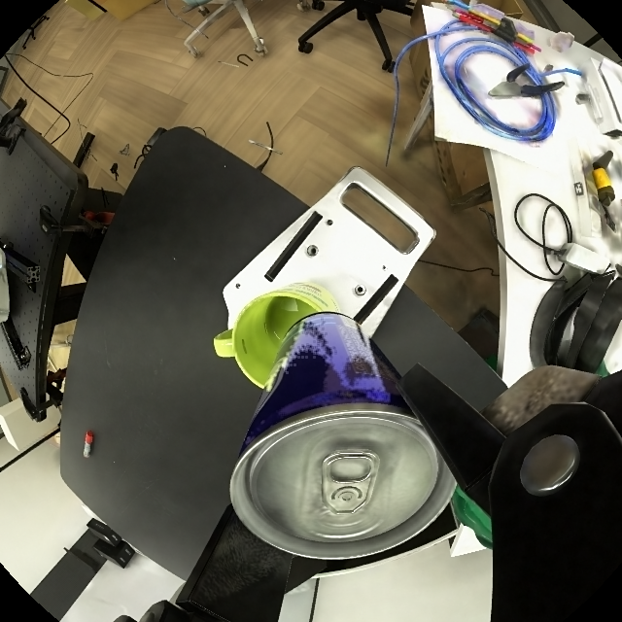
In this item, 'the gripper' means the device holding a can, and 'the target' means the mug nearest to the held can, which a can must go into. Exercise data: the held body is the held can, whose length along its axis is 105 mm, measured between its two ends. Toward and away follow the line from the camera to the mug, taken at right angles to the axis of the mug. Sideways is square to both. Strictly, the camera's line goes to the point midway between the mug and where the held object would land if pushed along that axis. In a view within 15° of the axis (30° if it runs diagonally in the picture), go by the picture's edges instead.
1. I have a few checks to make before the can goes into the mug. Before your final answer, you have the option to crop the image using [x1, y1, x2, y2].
[170, 250, 520, 600]
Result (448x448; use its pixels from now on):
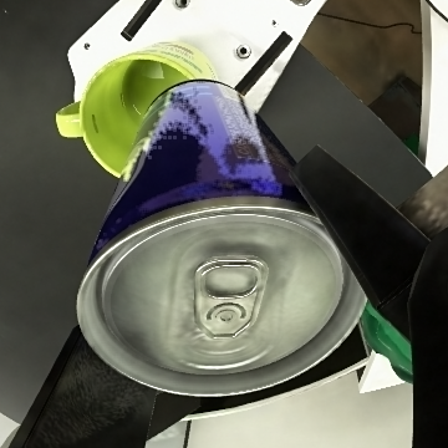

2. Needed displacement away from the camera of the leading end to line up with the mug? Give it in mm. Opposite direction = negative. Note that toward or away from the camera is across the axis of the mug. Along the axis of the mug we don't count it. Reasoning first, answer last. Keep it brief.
Leading end at (200, 137), mug at (143, 124)
Gap along the axis ≈ 52.5 mm
Pushed straight in, it lands at (208, 104)
Its miss has a component of 48.0 px nearer to the camera
Scale that way ≈ 1.59 px/mm
Offset = 48.0 / 1.59 = 30.2 mm
Answer: 30.2

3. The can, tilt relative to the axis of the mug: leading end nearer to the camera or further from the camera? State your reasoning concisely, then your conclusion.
Leading end at (200, 137)
50 mm back along its center line: (208, 189)
If it were straight, that would be at (184, 194)
The difference has a component of 14.0 px nearer to the camera
At about 2.86 px/mm, that's 14.0 / 2.86 = 4.9 mm
Its back end leans asin(4.9 / 50) = 6° that way, so its leading end points further from the camera
Answer: Further

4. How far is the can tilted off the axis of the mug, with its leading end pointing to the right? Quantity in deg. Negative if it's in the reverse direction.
-6

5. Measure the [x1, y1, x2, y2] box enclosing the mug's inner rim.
[82, 59, 209, 182]

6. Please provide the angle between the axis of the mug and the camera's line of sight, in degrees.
24

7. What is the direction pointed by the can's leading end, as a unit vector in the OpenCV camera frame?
[0.00, -0.16, 0.99]
